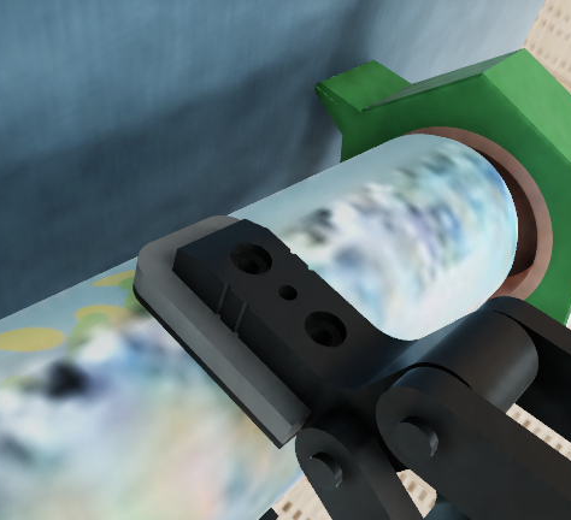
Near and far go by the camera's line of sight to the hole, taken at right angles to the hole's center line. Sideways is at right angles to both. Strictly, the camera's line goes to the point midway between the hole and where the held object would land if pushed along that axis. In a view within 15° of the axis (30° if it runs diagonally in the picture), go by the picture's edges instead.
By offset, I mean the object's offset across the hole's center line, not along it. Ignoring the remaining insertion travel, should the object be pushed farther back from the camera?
Yes.
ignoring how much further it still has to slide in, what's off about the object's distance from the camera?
it's too close
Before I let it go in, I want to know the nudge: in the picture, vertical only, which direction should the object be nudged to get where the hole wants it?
Down
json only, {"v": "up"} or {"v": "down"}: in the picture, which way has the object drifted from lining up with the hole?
{"v": "up"}
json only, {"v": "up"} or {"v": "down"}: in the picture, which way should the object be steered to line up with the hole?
{"v": "down"}
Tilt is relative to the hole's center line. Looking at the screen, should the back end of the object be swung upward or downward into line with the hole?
downward
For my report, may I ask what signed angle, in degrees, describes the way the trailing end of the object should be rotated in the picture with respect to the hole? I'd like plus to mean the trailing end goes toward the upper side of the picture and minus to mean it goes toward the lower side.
-4.6°
